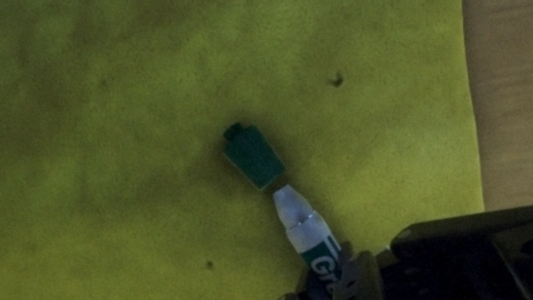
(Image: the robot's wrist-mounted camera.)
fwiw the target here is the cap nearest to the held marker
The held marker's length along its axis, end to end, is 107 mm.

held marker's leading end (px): (280, 189)
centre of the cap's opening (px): (273, 180)
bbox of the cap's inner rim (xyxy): [261, 169, 286, 190]
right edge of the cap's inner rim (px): (286, 169)
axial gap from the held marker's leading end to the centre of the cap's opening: 4.7 mm
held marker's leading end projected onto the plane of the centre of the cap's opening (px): (273, 180)
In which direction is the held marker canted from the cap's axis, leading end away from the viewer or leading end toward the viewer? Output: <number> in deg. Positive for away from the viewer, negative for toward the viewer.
+2.2
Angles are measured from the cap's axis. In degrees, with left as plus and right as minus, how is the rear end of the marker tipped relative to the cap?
+7.3°
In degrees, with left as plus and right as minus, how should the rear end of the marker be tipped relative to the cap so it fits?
-7.3°
